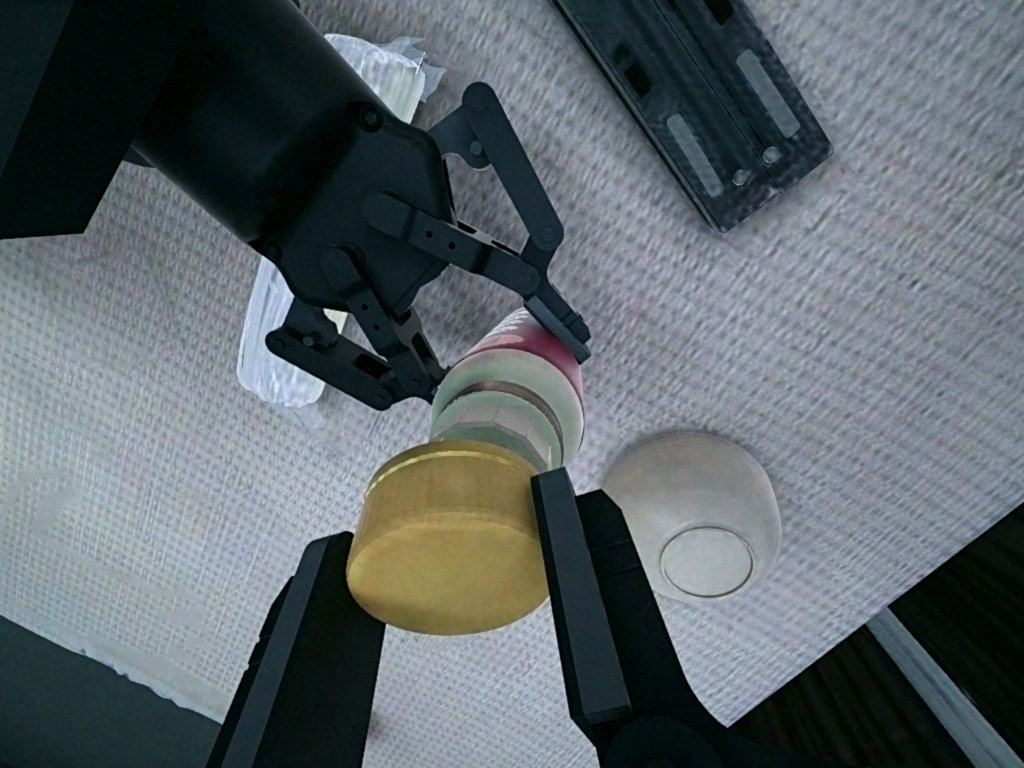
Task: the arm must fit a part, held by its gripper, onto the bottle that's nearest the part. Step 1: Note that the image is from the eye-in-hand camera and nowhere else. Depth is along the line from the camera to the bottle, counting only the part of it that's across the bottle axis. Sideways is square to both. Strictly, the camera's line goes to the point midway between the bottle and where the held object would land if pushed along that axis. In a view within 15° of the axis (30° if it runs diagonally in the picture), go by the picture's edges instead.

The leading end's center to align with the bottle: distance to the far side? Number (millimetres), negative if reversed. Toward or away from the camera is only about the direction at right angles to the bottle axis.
1
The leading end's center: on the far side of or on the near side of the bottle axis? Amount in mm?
near side, 1 mm
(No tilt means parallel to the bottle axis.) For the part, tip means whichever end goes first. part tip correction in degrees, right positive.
16
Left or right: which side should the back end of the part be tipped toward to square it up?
Left
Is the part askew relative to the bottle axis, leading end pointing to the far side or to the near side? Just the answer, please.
near side
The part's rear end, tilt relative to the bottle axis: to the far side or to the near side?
far side
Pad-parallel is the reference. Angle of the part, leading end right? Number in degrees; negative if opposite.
0
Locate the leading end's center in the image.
x=458, y=507
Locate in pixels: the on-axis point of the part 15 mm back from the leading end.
x=455, y=571
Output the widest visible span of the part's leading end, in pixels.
183 px
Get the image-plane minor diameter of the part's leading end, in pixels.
122 px
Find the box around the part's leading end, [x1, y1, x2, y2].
[365, 438, 547, 560]
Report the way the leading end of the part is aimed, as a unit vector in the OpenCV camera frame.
[-0.07, -0.55, 0.83]
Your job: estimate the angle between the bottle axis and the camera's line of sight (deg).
34°
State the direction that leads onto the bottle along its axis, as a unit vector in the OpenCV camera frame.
[0.14, -0.31, 0.94]
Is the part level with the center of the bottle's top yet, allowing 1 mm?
no
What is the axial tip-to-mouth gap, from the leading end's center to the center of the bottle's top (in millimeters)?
13 mm
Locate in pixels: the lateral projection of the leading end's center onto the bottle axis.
x=471, y=515
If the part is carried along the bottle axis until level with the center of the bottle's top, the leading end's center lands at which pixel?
x=472, y=475
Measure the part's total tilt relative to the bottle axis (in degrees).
19°
